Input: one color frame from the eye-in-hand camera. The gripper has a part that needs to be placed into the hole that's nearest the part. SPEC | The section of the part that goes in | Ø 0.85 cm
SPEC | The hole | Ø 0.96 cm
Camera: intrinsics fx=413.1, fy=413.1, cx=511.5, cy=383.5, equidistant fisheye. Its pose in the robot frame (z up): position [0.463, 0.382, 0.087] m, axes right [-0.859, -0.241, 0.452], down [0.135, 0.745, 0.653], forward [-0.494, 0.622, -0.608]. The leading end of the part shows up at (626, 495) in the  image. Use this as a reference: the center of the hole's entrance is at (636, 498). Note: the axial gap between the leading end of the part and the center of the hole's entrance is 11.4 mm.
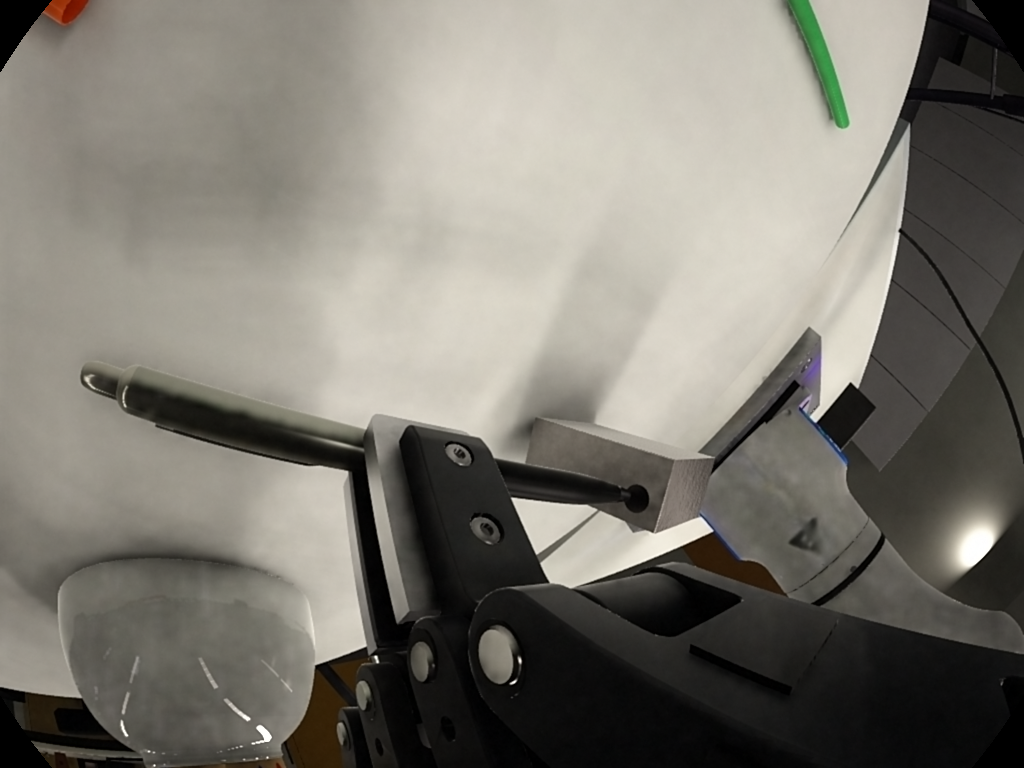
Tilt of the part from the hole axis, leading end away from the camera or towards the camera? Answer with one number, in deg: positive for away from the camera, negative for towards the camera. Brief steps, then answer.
Leading end at (626, 495)
50 mm back along its center line: (486, 475)
If it were straight, that would be at (503, 511)
The difference has a component of 17.4 px away from the camera
At about 3.08 px/mm, that's 17.4 / 3.08 = 5.6 mm
Its rear end leans asin(5.6 / 50) = 6° that way, so its leading end points towards the camera
Final answer: -6

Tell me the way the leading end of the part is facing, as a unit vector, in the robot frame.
[-0.92, 0.34, 0.21]

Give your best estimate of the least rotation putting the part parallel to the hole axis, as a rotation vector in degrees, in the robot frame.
[-4, -11, 0]

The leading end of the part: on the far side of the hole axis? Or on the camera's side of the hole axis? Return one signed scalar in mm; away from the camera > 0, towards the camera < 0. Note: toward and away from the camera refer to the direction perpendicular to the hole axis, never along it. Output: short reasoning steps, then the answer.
Leading end at (626, 495), hole at (636, 498)
Gap along the axis ≈ 11.4 mm
Pushed straight in, it lands at (644, 492)
Its miss has a component of 8.5 px towards the camera
Scale that way ≈ 2.68 px/mm
Offset = 8.5 / 2.68 = 3.2 mm
Final answer: -3.2

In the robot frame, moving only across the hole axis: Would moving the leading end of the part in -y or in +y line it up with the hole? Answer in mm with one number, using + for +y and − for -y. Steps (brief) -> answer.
Move down in the image ≈ 1.6 mm, along [0.18, 0.48, 0.86]
Move away from the camera ≈ 3.2 mm, along [0.30, 0.80, -0.52]
y: 1.6 × 0.48 + 3.2 × 0.8 = 3.3 mm
Final answer: 3.3

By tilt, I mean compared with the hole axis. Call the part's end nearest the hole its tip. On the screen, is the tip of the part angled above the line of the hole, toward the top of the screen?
No

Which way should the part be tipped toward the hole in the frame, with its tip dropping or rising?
rising

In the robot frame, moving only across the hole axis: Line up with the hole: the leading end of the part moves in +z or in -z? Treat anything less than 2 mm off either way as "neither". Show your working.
Move down in the image ≈ 1.6 mm, along [0.18, 0.48, 0.86]
Move away from the camera ≈ 3.2 mm, along [0.30, 0.80, -0.52]
z: 1.6 × 0.86 + 3.2 × -0.52 = -0.3 mm
Final answer: neither

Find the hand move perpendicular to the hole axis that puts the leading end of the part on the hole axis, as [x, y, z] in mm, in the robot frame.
[1.3, 3.3, -0.2]

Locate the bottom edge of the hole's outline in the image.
(638, 513)

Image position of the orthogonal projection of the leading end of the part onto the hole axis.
(618, 502)
